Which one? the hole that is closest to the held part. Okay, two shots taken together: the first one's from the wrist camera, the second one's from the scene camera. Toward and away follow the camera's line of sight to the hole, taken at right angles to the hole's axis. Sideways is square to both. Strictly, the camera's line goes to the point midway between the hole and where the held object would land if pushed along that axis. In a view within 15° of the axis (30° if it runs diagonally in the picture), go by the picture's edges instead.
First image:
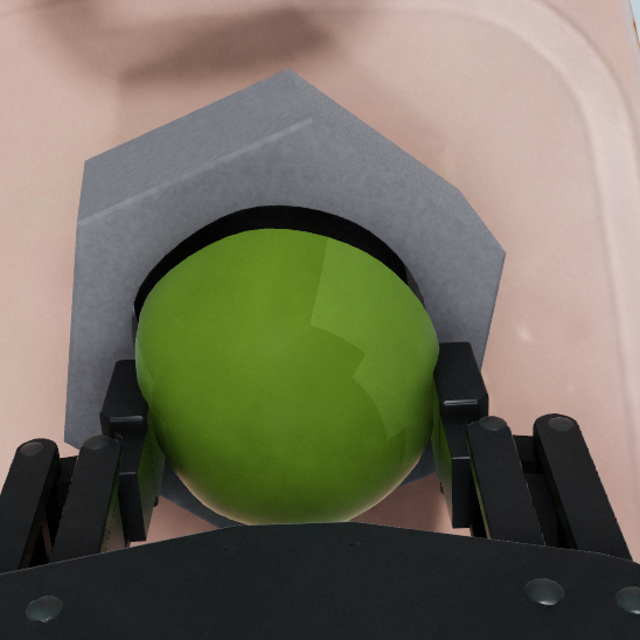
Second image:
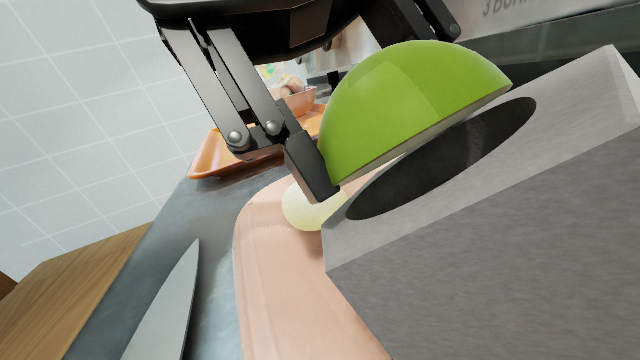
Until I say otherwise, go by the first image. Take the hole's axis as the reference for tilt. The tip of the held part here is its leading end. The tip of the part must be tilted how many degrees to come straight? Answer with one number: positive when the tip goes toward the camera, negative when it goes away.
-3°
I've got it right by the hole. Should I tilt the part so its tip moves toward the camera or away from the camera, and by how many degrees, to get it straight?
Tip away from the camera, 3°
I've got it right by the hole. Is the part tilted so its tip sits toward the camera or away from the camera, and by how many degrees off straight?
Tip toward the camera, 3°
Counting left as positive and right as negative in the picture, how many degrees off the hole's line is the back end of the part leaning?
11°
